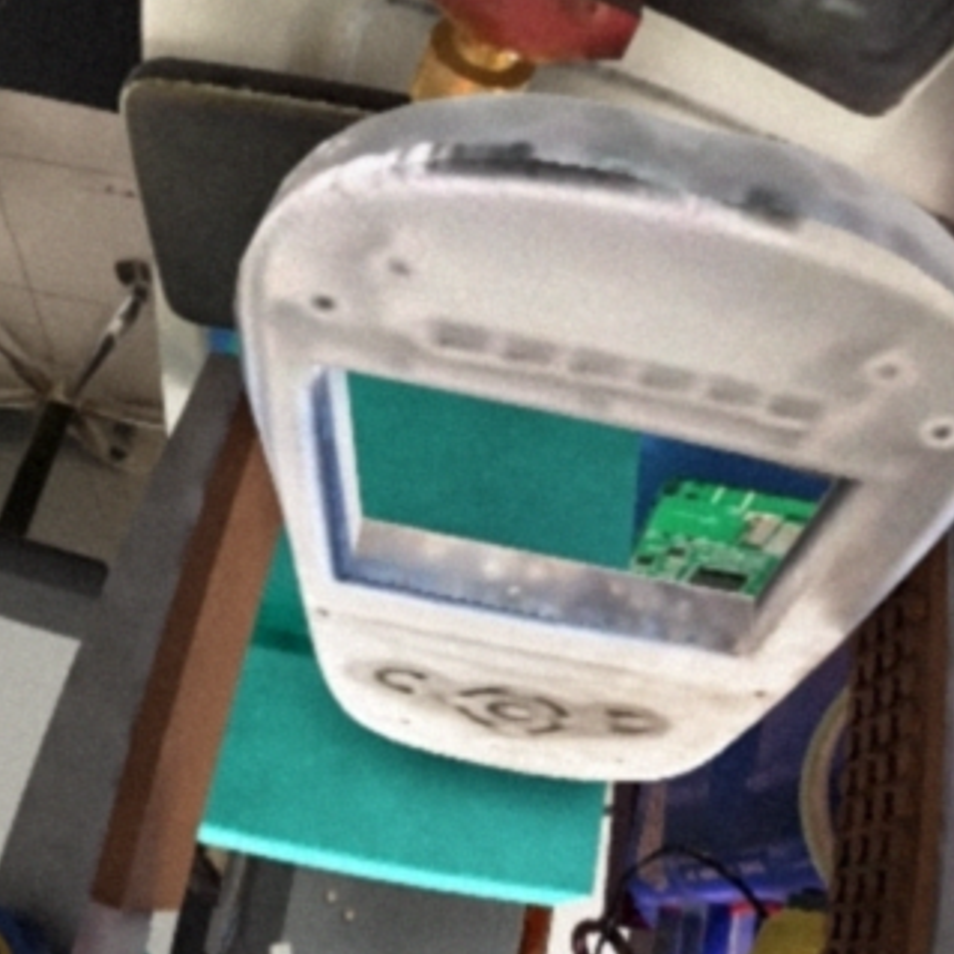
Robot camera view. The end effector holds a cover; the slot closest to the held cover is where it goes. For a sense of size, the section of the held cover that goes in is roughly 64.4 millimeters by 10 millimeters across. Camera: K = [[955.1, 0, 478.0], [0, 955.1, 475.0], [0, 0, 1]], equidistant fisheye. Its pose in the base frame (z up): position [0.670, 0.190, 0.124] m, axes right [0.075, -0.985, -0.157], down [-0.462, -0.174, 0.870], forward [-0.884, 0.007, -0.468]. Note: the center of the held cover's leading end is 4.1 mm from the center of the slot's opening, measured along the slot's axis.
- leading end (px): (512, 746)
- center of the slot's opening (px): (374, 636)
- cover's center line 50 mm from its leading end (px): (549, 639)
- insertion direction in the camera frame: [-0.08, 0.46, 0.88]
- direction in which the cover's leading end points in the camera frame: [-0.07, 0.55, 0.83]
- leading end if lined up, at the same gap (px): (373, 629)
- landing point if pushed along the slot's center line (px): (509, 751)
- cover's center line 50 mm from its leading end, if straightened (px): (552, 674)

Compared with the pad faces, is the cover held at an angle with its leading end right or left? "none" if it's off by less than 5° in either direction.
none

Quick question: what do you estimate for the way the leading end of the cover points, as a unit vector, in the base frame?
[-1.00, -0.02, 0.10]

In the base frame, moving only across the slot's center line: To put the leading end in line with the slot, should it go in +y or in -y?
+y

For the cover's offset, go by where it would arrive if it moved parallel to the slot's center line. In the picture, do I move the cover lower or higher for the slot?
Move it higher in the picture.

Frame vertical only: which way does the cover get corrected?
Toward the top

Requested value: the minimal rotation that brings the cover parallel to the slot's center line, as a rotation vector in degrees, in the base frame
[0, -6, -1]

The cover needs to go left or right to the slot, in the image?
Left

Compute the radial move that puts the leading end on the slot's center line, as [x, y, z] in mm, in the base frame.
[0.0, 29.2, -17.7]

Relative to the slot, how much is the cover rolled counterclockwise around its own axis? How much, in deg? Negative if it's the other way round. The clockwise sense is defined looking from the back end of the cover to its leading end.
-2

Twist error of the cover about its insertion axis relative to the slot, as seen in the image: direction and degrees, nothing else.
clockwise 2°

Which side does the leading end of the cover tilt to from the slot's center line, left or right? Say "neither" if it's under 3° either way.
neither

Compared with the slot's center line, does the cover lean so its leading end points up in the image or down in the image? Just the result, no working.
down
